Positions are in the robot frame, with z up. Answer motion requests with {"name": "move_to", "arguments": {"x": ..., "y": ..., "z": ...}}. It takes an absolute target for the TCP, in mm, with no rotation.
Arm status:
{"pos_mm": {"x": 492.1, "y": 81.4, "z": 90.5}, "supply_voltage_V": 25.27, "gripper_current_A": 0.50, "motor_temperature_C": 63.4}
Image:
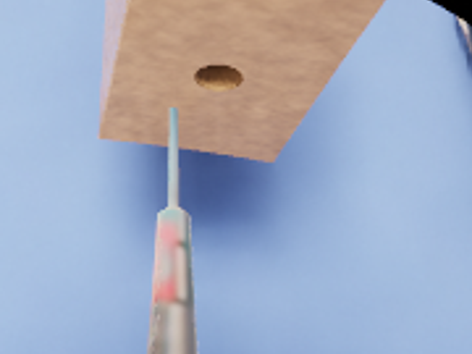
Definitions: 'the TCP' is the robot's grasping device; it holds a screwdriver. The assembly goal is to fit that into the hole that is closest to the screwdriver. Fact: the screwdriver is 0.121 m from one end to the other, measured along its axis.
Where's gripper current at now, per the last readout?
0.50 A
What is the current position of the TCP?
{"x": 492.1, "y": 81.4, "z": 90.5}
